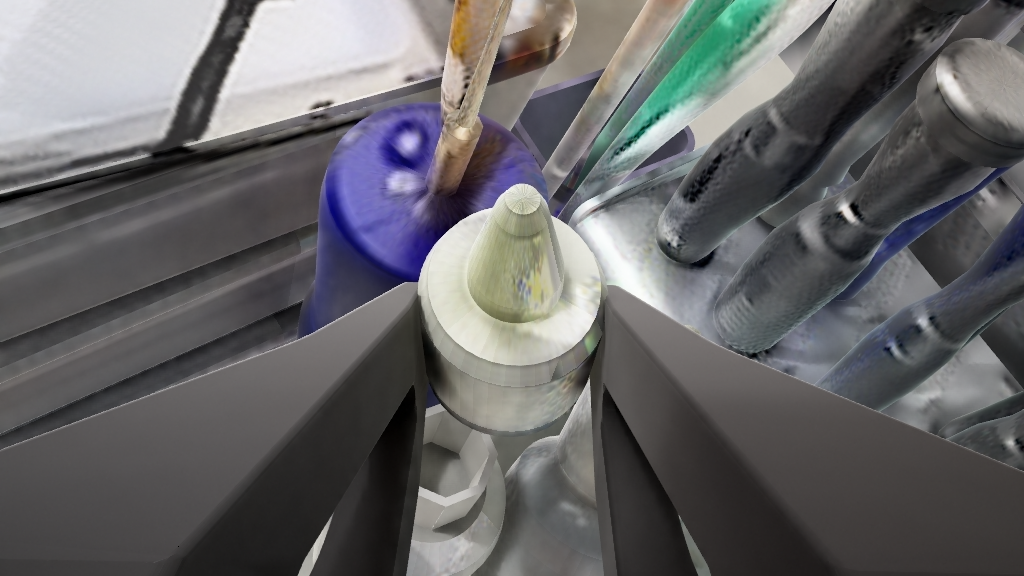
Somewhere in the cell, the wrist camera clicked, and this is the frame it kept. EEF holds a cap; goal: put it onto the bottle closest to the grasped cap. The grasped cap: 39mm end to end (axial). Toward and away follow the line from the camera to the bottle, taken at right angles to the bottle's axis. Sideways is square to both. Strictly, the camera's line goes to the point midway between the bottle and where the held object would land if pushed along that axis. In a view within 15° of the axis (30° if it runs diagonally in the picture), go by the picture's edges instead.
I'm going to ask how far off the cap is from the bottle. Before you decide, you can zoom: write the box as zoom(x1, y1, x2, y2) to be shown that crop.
zoom(250, 6, 820, 576)
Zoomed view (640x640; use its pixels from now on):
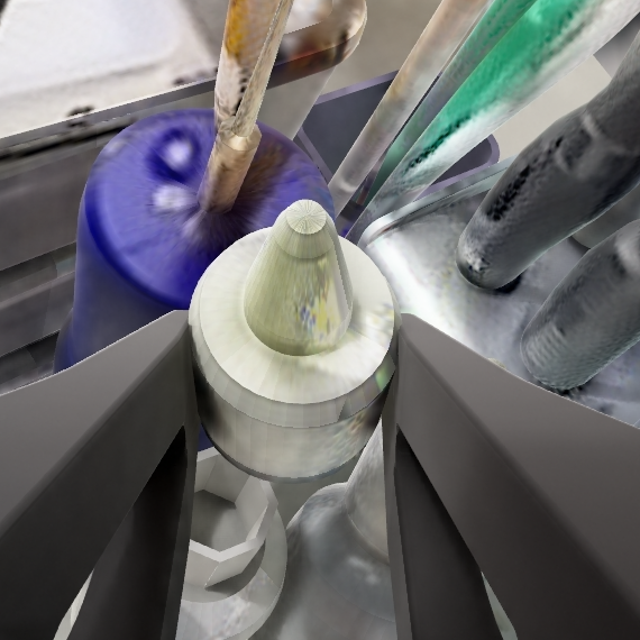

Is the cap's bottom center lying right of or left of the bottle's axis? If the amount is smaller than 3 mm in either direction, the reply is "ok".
ok

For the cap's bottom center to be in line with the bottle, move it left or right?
Left

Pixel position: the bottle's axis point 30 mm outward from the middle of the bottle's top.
(255, 432)

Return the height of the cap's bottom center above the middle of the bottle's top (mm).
37

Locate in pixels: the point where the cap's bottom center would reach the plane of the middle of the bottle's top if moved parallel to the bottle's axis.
(236, 488)

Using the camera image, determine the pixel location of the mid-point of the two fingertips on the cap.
(292, 359)

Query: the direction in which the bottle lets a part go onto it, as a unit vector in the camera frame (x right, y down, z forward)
[-0.22, 0.46, 0.86]

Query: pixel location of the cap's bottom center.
(287, 395)

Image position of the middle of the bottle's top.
(219, 502)

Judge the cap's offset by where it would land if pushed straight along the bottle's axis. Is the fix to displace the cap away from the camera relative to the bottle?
No

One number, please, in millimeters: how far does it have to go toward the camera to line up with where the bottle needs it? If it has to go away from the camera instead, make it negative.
+3 mm

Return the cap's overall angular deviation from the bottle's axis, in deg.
11
